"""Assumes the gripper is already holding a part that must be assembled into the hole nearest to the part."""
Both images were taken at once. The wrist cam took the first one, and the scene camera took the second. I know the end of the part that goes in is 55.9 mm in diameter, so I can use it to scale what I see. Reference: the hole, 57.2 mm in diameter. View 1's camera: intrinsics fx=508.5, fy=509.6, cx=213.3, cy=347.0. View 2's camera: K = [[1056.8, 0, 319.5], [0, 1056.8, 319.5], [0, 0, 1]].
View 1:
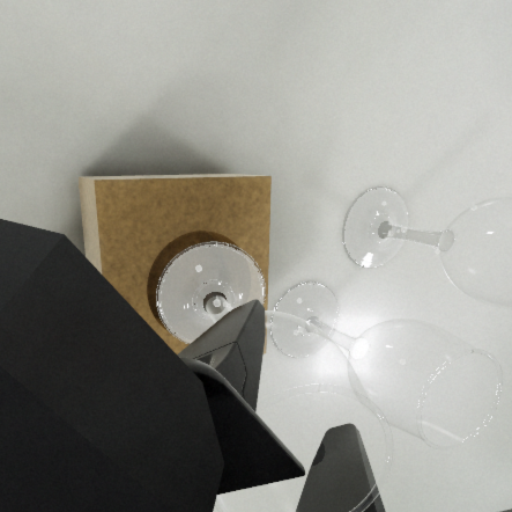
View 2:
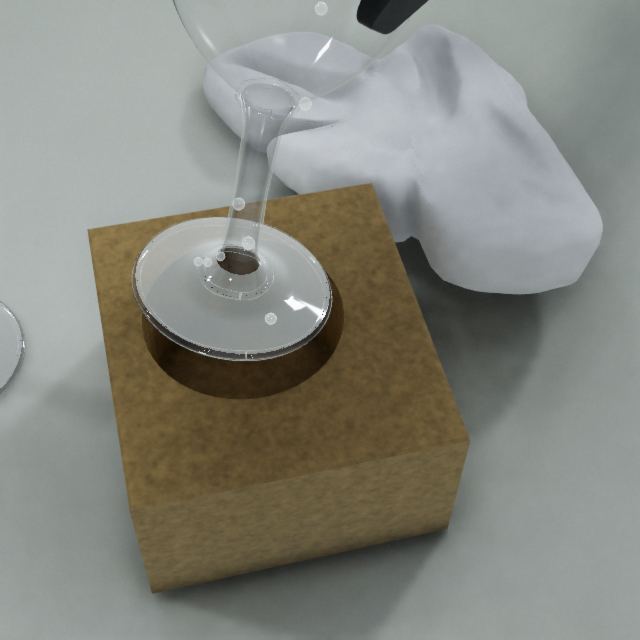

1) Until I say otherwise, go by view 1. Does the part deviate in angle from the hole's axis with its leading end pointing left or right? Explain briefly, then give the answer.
Leading end at (211, 295)
50 mm back along its center line: (231, 335)
If it were straight, that would be at (254, 323)
The difference has a component of 22.4 px left
At about 2.18 px/mm, that's 22.4 / 2.18 = 10.3 mm
Its tail end leans asin(10.3 / 50) = 12° that way, so its leading end points right
So: right
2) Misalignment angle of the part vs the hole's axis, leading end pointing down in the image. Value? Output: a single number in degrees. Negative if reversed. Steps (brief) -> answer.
Leading end at (211, 295)
50 mm back along its center line: (231, 335)
If it were straight, that would be at (254, 323)
The difference has a component of 10.1 px down in the image
At about 2.28 px/mm, that's 10.1 / 2.28 = 4.4 mm
Its tail end leans asin(4.4 / 50) = 5° that way, so its leading end points up in the image
So: -5
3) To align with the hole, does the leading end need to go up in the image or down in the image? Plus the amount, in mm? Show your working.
Leading end at (211, 295), hole at (200, 287)
Gap along the axis ≈ 9.0 mm
Pushed straight in, it lands at (204, 291)
Its miss has a component of 5.0 px down in the image
Scale that way ≈ 1.89 px/mm
Offset = 5.0 / 1.89 = 2.6 mm
So: up, 2.6 mm
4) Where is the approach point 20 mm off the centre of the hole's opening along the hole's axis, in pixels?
(215, 296)
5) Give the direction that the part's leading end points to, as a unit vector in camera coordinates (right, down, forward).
[-0.17, -0.42, 0.89]
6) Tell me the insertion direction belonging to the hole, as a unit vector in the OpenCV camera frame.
[-0.37, -0.32, 0.87]
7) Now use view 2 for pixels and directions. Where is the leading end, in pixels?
(232, 288)
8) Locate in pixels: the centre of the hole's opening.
(243, 314)
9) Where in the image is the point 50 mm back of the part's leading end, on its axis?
(261, 143)
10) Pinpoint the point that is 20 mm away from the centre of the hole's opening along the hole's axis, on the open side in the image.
(240, 269)
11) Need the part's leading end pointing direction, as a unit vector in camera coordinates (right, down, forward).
[-0.20, 0.69, 0.69]
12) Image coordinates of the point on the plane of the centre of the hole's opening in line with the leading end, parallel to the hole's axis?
(234, 308)
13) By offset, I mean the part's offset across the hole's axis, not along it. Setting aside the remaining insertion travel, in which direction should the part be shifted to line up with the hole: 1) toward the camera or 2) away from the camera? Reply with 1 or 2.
1
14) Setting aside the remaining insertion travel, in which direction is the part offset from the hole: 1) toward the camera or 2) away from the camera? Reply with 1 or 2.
2
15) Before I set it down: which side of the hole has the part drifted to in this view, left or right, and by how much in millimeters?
Left, 2.5 millimeters
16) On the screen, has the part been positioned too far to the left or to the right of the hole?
It has been positioned too far to the left.
